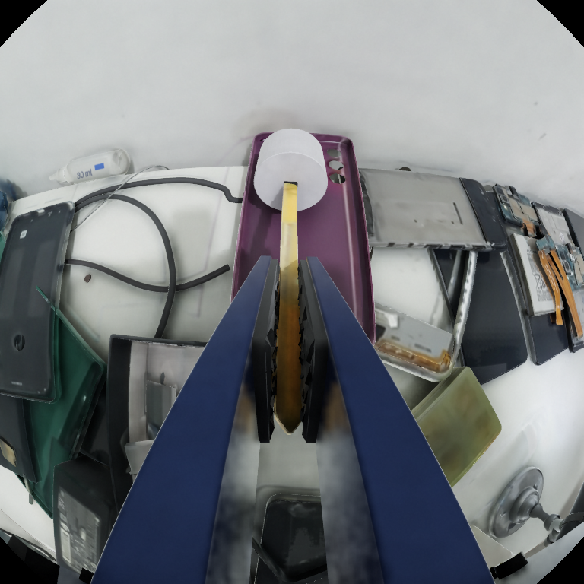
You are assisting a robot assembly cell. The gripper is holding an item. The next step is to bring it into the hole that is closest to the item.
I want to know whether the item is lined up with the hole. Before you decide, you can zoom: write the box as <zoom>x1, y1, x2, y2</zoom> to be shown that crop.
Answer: <zoom>230, 150, 330, 250</zoom>
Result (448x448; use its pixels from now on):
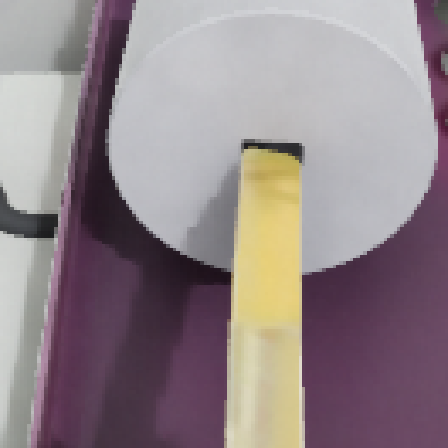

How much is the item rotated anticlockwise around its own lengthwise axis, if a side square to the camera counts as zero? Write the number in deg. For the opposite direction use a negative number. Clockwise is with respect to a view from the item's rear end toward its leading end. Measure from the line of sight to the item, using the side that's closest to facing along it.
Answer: -8

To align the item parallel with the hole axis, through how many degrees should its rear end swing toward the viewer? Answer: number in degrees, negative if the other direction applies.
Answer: -7

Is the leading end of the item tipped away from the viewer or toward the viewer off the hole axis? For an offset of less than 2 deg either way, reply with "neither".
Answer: away

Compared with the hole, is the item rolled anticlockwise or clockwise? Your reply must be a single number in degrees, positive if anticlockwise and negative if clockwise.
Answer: -6

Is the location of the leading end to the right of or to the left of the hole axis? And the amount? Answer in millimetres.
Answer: 0.3 mm left

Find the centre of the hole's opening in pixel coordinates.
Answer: (272, 154)

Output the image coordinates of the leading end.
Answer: (269, 160)

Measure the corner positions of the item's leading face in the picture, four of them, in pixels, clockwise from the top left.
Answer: (242, 145), (299, 153), (295, 174), (239, 167)

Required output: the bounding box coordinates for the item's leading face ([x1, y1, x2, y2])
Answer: [239, 145, 299, 174]

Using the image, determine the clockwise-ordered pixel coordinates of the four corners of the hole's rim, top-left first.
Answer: (240, 139), (305, 142), (303, 169), (239, 166)

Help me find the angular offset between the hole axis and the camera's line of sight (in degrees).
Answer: 34

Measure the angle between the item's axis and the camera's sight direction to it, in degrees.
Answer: 28

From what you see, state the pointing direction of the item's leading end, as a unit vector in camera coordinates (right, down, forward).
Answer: [0.00, -0.78, 0.63]

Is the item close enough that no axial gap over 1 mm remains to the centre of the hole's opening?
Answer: yes

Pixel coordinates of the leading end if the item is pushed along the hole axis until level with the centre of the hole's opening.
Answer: (269, 157)
